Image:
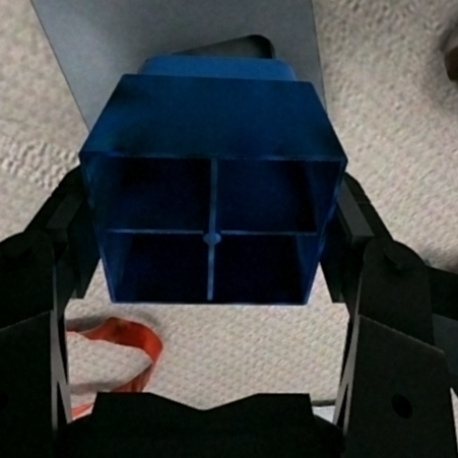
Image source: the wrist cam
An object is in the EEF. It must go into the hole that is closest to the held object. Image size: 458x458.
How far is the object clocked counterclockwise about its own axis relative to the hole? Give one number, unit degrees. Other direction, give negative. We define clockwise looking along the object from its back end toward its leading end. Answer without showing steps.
-16

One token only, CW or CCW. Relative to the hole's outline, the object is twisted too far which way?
CW

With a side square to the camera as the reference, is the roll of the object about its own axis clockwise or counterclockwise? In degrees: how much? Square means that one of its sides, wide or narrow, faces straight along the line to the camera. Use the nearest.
0°

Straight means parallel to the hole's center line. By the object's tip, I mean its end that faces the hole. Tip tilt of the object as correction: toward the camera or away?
As correction, the tip should be tilted 7° away from the camera.

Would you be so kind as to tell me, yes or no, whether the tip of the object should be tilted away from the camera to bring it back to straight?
Yes

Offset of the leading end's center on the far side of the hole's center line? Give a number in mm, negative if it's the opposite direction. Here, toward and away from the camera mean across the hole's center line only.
0.1

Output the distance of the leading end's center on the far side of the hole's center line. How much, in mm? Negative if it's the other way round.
0.1
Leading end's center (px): [217, 121]
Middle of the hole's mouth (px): [217, 111]
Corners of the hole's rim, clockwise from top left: [130, 62], [271, 30], [294, 153], [172, 179]
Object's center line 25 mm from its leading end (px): [215, 162]
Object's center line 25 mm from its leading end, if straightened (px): [216, 155]
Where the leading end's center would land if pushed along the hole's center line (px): [217, 111]
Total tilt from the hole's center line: 7°
